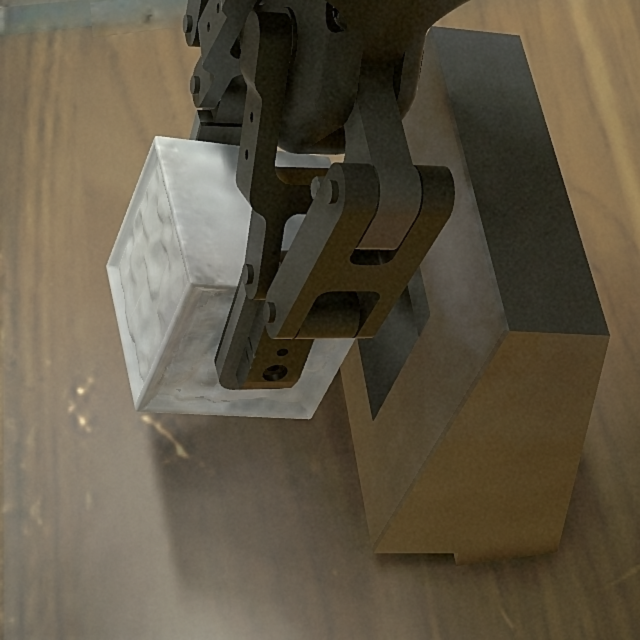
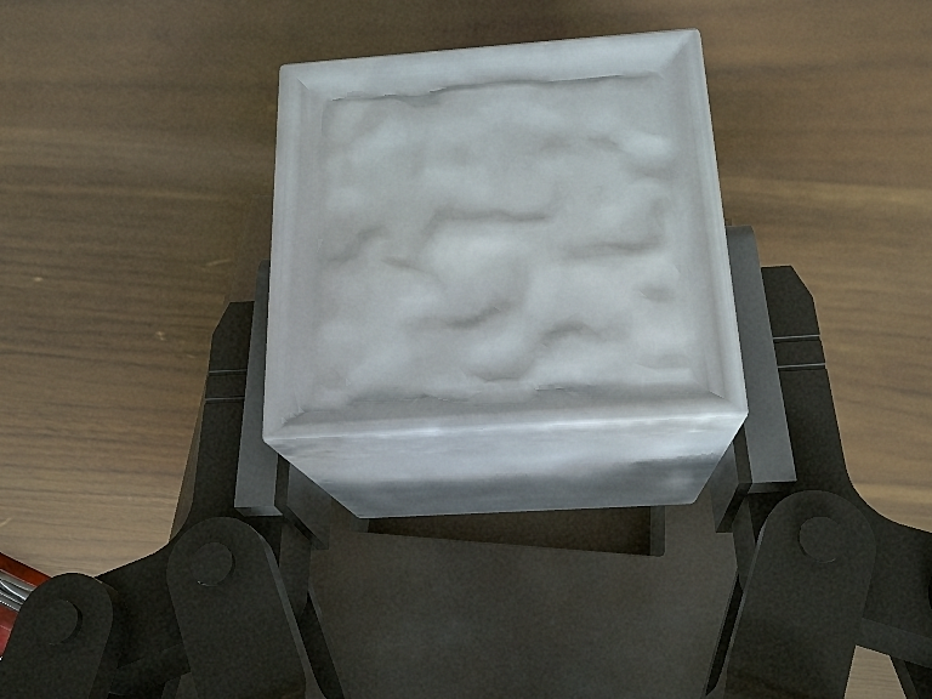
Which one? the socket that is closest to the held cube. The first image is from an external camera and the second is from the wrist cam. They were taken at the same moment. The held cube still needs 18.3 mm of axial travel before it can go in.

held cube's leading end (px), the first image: (321, 288)
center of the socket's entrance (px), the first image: (384, 290)
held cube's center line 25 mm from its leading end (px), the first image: (238, 280)
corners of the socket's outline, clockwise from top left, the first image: (395, 156), (430, 315), (372, 422), (344, 270)
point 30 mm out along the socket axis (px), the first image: (281, 285)
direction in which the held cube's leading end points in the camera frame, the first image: [0.90, 0.07, 0.42]
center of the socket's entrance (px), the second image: (515, 406)
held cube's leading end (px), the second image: (516, 362)
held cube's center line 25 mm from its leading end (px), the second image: (506, 308)
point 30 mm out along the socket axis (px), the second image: (516, 333)
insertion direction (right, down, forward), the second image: [0.04, 0.44, 0.90]
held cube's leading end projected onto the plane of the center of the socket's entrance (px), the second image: (516, 404)
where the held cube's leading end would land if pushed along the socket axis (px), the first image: (383, 291)

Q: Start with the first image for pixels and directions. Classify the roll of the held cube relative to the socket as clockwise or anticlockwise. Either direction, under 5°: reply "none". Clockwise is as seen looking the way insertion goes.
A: anticlockwise

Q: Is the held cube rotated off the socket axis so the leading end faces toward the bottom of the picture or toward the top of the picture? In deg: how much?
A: 2° down

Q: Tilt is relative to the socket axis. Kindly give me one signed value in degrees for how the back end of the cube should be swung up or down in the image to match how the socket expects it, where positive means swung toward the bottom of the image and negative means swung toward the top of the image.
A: +2°

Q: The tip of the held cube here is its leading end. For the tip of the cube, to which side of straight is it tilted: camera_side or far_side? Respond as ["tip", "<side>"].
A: ["tip", "far_side"]

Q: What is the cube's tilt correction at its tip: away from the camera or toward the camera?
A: The tip needs 8° toward the camera.
